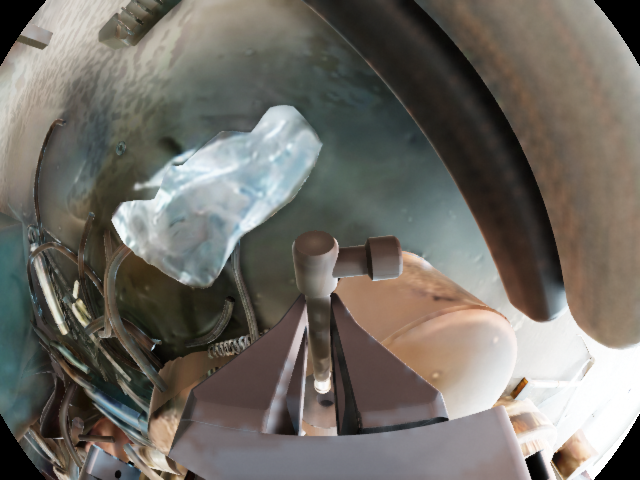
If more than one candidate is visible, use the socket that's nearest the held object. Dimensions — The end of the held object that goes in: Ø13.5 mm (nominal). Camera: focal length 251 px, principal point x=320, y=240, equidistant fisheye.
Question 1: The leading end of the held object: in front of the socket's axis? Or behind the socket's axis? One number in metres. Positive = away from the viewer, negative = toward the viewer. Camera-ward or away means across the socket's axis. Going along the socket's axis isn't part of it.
+0.0001

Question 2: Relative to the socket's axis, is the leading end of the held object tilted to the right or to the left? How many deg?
0 deg

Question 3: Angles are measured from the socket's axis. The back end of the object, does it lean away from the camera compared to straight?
No

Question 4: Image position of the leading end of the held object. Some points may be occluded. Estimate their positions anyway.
x=322, y=386

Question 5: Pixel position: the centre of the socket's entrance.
x=326, y=398

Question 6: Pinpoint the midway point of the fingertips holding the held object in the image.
x=319, y=302

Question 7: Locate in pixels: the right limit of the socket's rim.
x=336, y=398

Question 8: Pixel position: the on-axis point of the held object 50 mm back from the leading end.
x=321, y=364

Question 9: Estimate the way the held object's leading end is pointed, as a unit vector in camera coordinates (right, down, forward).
[0.03, 0.78, 0.63]

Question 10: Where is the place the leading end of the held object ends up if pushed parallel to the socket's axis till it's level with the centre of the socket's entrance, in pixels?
x=322, y=398

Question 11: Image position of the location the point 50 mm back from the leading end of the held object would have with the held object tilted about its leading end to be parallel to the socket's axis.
x=321, y=355
